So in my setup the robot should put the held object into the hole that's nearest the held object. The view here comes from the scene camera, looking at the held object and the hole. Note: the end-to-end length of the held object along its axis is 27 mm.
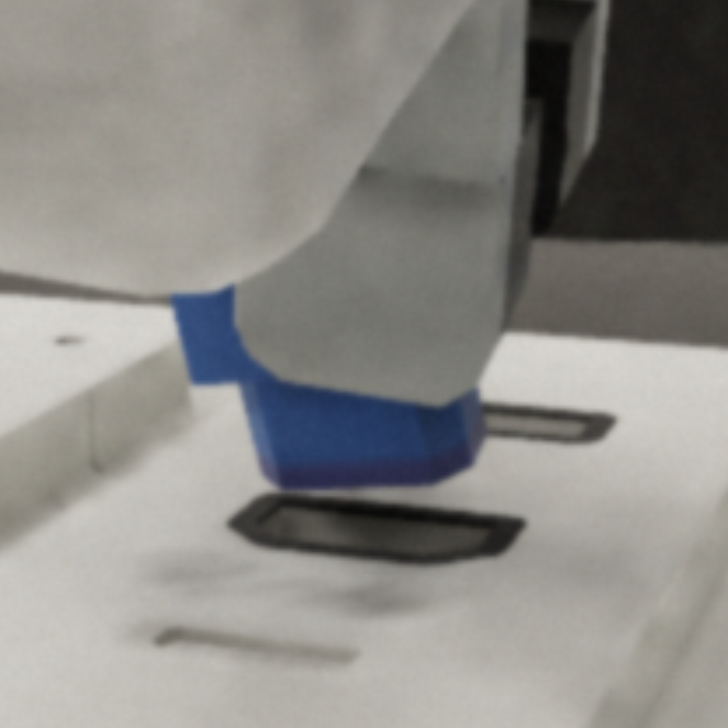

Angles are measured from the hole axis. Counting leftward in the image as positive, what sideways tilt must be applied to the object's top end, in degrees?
-12°
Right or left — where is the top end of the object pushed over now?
It is pushed over to the left.
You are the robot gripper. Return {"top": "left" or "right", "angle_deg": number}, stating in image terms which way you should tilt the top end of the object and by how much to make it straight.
{"top": "right", "angle_deg": 12}
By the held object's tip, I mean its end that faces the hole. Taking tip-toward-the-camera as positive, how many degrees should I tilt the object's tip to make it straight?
12 degrees
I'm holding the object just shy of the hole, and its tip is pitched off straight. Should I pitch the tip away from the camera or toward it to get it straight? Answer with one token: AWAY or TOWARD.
TOWARD
